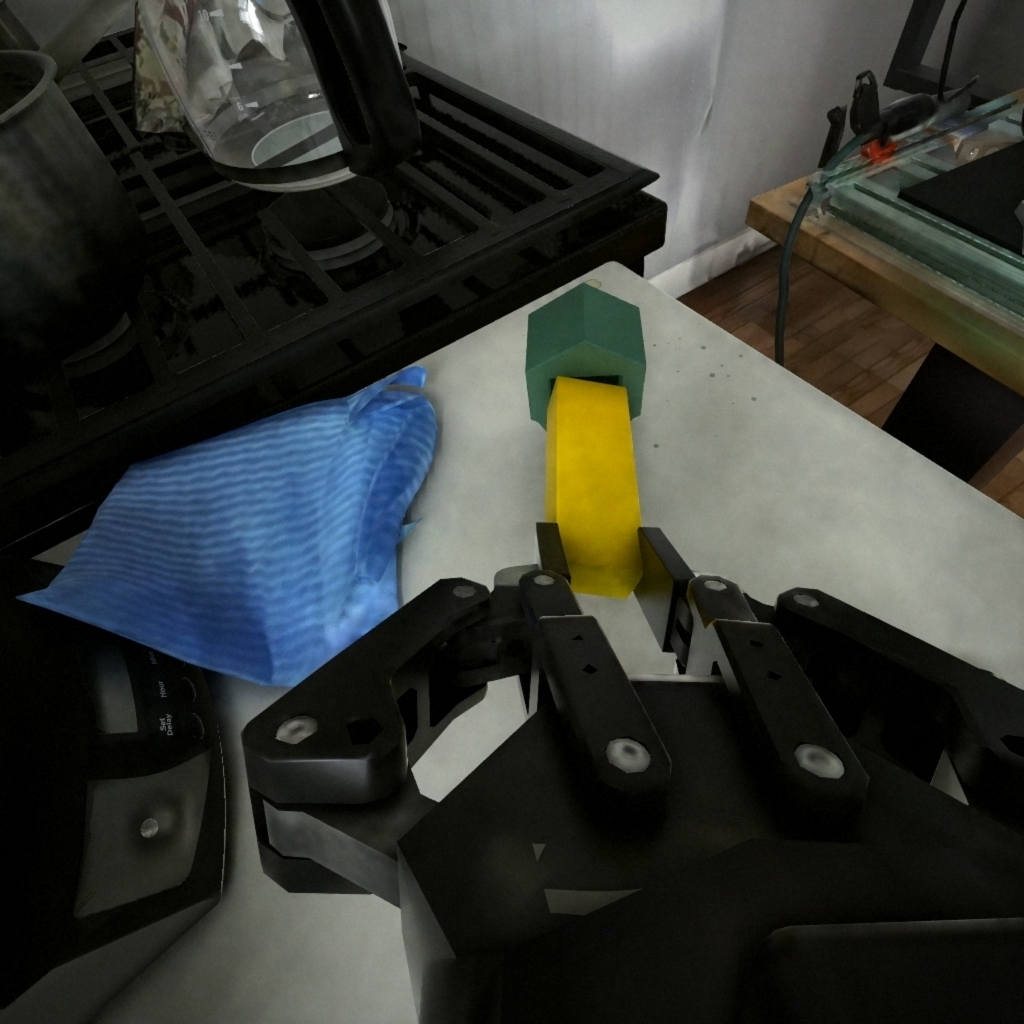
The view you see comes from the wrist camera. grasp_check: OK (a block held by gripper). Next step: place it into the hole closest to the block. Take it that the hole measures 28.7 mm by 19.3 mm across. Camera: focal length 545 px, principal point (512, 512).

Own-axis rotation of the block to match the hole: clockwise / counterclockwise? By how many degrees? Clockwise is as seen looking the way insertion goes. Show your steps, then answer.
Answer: Across its leading end, its midline runs from (551, 392) to (619, 403)
Matched to the hole, that would run from (550, 399) to (621, 396)
So it's rolled about 16° clockwise
So: 16° counterclockwise
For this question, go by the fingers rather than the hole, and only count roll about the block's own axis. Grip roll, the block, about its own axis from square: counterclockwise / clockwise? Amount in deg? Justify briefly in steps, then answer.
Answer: Across its leading end, its midline runs from (551, 392) to (619, 403)
Square in the fingers, that would run from (550, 395) to (620, 400)
So it's rolled about 7° clockwise
So: 7° clockwise
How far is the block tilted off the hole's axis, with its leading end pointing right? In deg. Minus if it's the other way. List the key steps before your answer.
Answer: Leading end at (585, 398)
50 mm back along its center line: (589, 497)
If it were straight, that would be at (589, 501)
The difference has a component of 1.0 px right
At about 2.94 px/mm, that's 1.0 / 2.94 = 0.3 mm
Its rear end leans asin(0.3 / 50) = 0° that way
So: 0
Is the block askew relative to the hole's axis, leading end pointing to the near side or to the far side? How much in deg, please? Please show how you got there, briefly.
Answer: Leading end at (585, 398)
50 mm back along its center line: (589, 497)
If it were straight, that would be at (589, 501)
The difference has a component of 3.9 px to the near side
At about 1.68 px/mm, that's 3.9 / 1.68 = 2.3 mm
Its rear end leans asin(2.3 / 50) = 3° that way, so its leading end points to the far side
So: 3° to the far side
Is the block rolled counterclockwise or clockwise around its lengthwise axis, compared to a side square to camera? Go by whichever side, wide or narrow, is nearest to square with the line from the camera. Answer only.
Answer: Clockwise
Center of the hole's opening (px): (585, 395)
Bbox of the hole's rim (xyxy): [547, 374, 623, 413]
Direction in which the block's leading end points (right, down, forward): [0.05, -0.80, 0.60]
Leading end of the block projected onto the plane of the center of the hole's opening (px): (585, 394)
